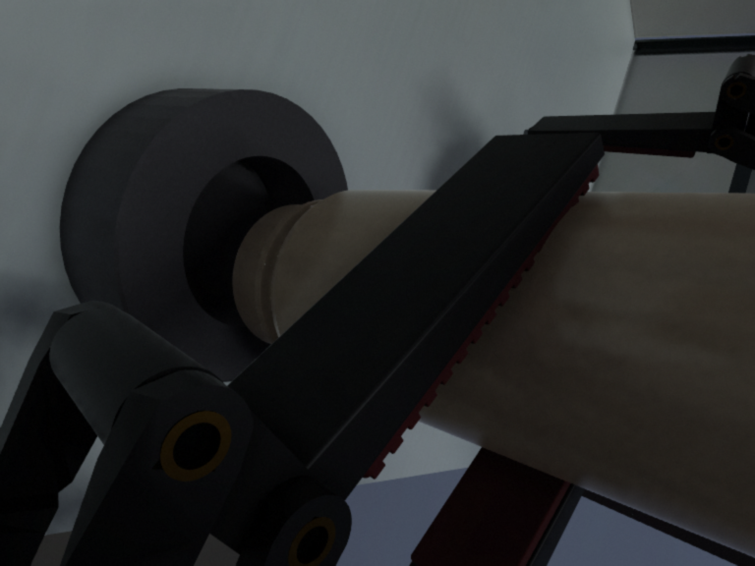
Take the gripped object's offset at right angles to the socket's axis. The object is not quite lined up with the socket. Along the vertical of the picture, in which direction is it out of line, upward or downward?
Downward
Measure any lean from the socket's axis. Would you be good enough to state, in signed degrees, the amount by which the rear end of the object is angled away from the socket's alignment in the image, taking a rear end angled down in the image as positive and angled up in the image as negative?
-4°
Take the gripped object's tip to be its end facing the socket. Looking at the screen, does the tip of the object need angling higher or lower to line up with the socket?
Higher
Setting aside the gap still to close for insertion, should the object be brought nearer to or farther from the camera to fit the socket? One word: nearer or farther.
nearer
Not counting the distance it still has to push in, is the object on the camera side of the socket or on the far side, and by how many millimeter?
On the far side, 14.5 mm.
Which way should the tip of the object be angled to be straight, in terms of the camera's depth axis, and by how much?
Toward the camera, 9°
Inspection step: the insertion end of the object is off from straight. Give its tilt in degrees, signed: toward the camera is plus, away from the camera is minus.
-9°
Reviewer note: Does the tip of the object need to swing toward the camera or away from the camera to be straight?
The tip needs to swing 9° toward the camera.
